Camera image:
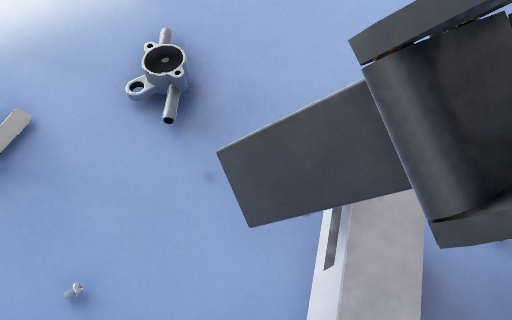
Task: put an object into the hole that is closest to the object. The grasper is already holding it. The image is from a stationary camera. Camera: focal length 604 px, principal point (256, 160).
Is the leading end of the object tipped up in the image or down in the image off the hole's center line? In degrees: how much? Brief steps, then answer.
Leading end at (314, 213)
10 mm back along its center line: (288, 189)
If it were straight, that would be at (283, 199)
The difference has a component of 11.3 px up in the image
At about 3.53 px/mm, that's 11.3 / 3.53 = 3.2 mm
Its tail end leans asin(3.2 / 10) = 19° that way, so its leading end points down in the image
So: down, 19 degrees
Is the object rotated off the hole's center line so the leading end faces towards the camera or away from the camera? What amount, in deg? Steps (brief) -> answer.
If it were straight, the object would be seen about 69° from end-on
It's seen about 77° from end-on
Its tail end leans 77 - 69 = 8° away from the camera, so its leading end points towards the camera
So: towards, 8 degrees
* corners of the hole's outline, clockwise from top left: (334, 195), (344, 187), (334, 264), (323, 271)
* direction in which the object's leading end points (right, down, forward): [0.74, 0.67, 0.09]
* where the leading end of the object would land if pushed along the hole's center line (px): (338, 223)
